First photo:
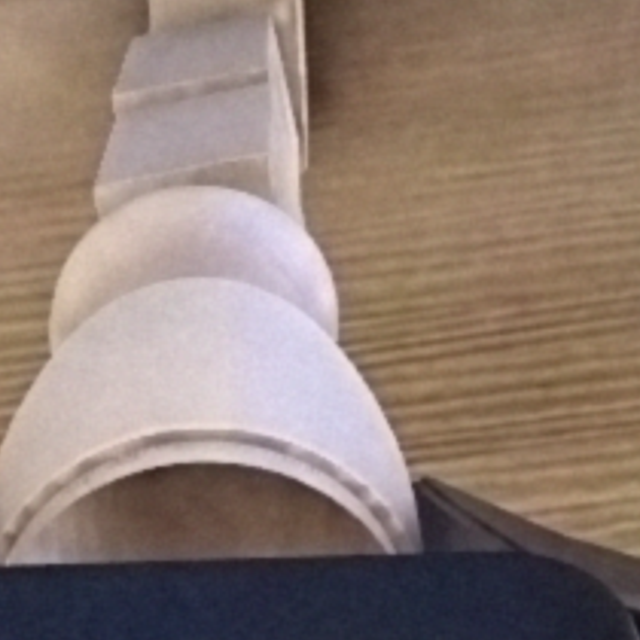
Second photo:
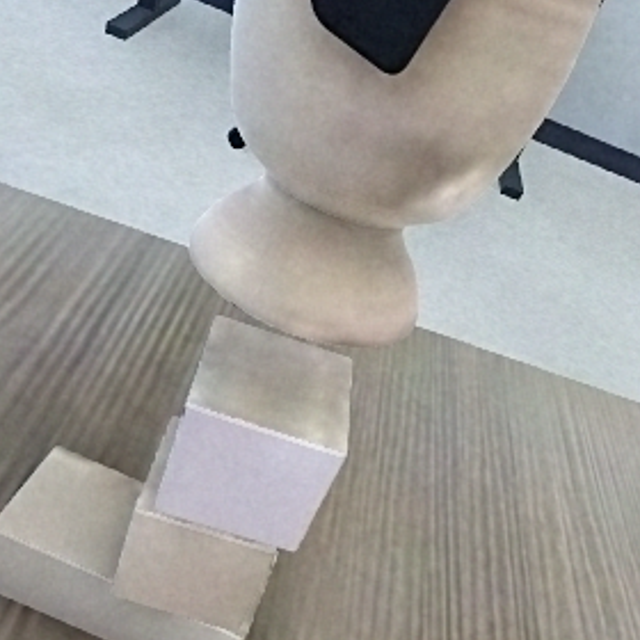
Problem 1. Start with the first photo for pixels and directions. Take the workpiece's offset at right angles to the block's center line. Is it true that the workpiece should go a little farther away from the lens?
Yes
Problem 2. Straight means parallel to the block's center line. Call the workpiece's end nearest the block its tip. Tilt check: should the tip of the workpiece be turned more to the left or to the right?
right
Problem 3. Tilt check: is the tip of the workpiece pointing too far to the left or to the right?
left
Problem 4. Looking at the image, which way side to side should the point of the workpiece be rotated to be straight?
Right
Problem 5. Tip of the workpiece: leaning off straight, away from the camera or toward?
Away
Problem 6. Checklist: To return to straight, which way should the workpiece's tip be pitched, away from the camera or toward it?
The tip should be pitched 2° toward the camera.
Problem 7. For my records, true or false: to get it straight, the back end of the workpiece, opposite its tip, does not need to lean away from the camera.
False
